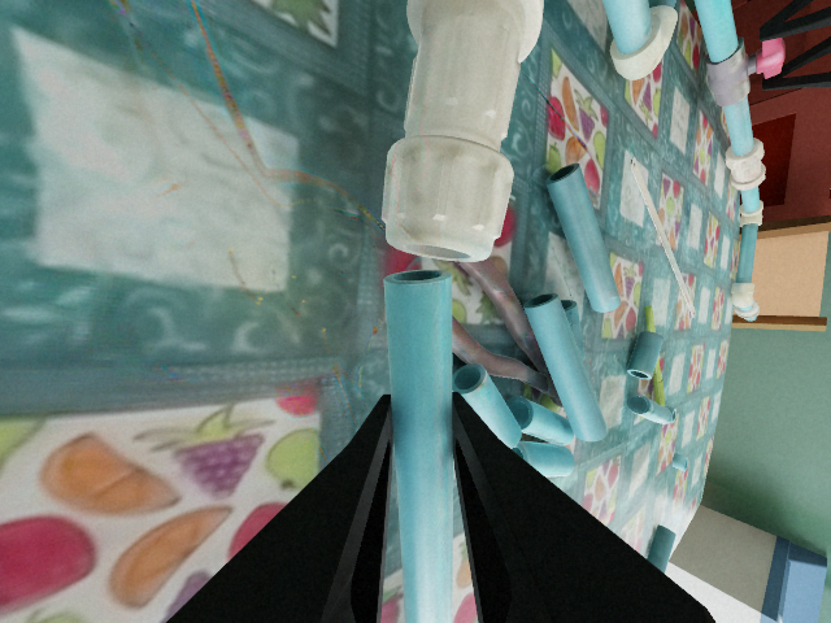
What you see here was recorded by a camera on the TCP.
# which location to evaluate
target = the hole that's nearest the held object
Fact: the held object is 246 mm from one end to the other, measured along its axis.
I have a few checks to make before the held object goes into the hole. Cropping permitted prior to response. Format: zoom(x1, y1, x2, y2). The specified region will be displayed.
zoom(240, 140, 620, 520)
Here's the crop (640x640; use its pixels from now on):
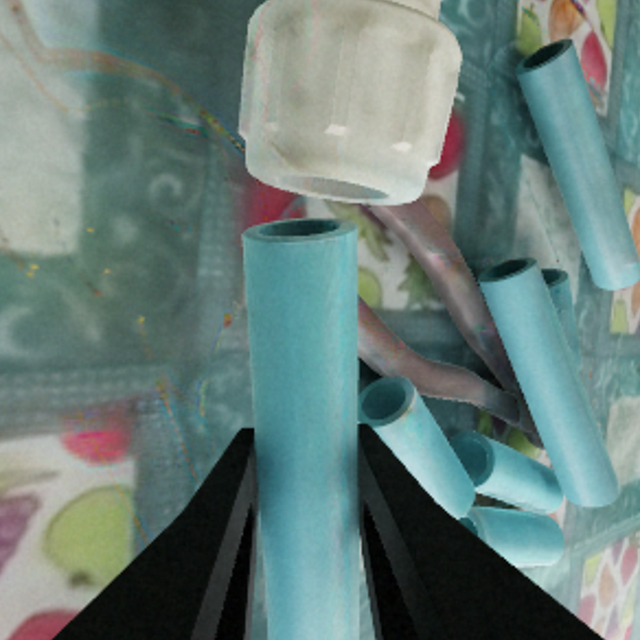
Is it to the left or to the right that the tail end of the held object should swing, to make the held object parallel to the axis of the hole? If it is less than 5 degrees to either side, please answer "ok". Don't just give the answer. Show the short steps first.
Leading end at [299, 224]
50 mm back along its center line: [306, 461]
If it were straight, that would be at [256, 489]
The difference has a component of 46.2 px to the right
At about 5.05 px/mm, that's 46.2 / 5.05 = 9.1 mm
Its tail end leans asin(9.1 / 50) = 10° that way, so its leading end points to the left
Answer: left
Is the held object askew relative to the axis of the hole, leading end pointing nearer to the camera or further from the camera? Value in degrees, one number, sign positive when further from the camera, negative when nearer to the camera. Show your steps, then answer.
If it were straight, the held object would be seen about 86° from end-on
It's seen about 99° from end-on
Its tail end leans 99 - 86 = 13° further from the camera, so its leading end points nearer to the camera
Answer: -13
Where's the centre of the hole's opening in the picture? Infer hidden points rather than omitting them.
[332, 189]
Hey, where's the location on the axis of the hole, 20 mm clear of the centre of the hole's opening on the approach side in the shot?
[315, 288]
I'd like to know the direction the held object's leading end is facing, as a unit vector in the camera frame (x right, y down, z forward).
[-0.03, -0.96, -0.28]
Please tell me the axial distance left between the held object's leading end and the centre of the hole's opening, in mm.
8.6 mm
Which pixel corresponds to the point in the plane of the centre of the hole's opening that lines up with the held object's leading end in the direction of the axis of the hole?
[307, 177]
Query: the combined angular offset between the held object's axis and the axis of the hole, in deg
17 degrees
